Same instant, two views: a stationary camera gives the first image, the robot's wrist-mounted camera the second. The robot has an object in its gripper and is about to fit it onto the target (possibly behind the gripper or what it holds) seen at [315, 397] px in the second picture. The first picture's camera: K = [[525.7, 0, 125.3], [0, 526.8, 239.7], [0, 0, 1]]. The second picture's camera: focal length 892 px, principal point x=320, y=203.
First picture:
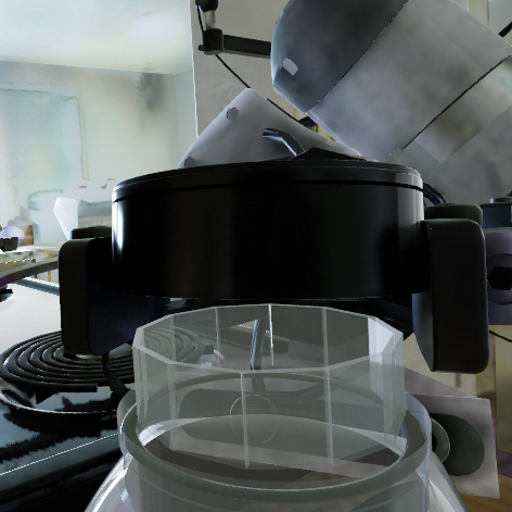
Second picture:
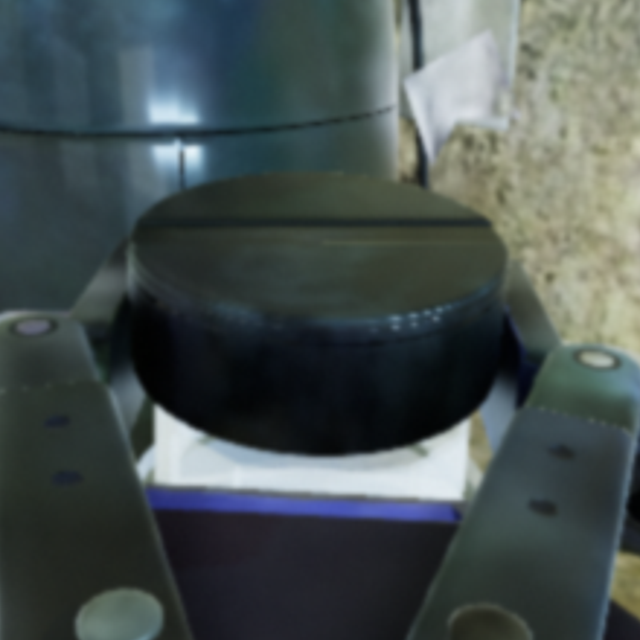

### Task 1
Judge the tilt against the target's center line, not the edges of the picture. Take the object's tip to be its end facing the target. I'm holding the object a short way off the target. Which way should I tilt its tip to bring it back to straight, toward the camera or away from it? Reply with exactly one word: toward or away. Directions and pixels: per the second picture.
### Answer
toward
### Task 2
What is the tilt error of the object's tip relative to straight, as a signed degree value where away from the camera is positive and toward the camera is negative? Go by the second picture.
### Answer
+7°
